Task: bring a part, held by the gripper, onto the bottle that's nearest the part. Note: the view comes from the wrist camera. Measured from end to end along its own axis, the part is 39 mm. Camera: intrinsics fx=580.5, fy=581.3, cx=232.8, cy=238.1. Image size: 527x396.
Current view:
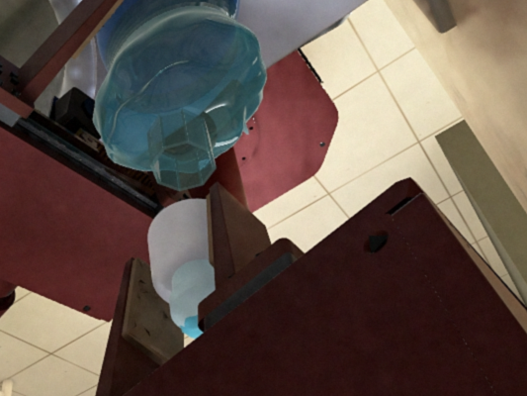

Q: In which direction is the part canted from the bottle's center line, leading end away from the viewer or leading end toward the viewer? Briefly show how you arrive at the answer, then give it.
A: Leading end at (193, 235)
30 mm back along its center line: (204, 296)
If it were straight, that would be at (203, 306)
The difference has a component of 9.0 px toward the viewer
At about 1.92 px/mm, that's 9.0 / 1.92 = 4.7 mm
Its tail end leans asin(4.7 / 30) = 9° that way, so its leading end points away from the viewer
Answer: Away

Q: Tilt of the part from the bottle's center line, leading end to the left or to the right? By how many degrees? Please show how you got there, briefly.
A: Leading end at (193, 235)
30 mm back along its center line: (204, 296)
If it were straight, that would be at (203, 306)
The difference has a component of 2.4 px to the right
At about 3.27 px/mm, that's 2.4 / 3.27 = 0.7 mm
Its tail end leans asin(0.7 / 30) = 1° that way, so its leading end points to the left
Answer: 1 deg left

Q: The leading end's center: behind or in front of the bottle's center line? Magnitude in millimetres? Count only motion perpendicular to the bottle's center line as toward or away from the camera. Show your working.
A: Leading end at (193, 235), bottle at (183, 166)
Gap along the axis ≈ 36.8 mm
Pushed straight on, it lands at (182, 166)
Its miss has a component of 0.8 px toward the viewer
Scale that way ≈ 1.98 px/mm
Offset = 0.8 / 1.98 = 0.4 mm
Answer: 0.4 mm in front

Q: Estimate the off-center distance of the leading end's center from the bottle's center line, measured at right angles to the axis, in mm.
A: 0.6
